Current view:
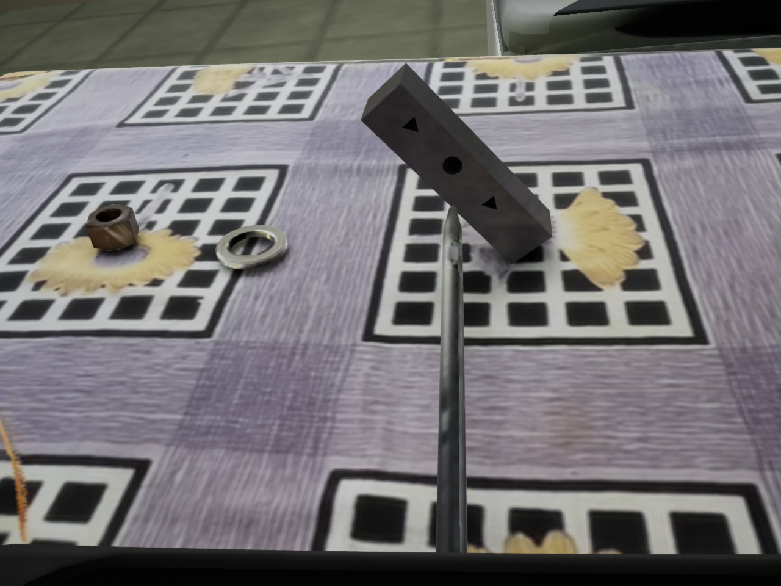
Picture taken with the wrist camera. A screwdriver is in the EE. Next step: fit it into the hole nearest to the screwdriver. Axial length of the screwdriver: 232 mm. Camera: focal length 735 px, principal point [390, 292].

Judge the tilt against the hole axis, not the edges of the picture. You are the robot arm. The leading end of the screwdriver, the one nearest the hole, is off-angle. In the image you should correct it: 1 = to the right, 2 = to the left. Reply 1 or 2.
1
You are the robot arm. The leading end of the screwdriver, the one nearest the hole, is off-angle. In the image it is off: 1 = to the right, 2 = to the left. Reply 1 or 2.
2
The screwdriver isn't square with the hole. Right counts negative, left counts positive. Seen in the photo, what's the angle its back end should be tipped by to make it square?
2°
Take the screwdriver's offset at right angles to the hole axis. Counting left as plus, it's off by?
-1.8 mm
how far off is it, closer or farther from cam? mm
farther, 2.5 mm
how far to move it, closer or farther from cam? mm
closer, 2.5 mm
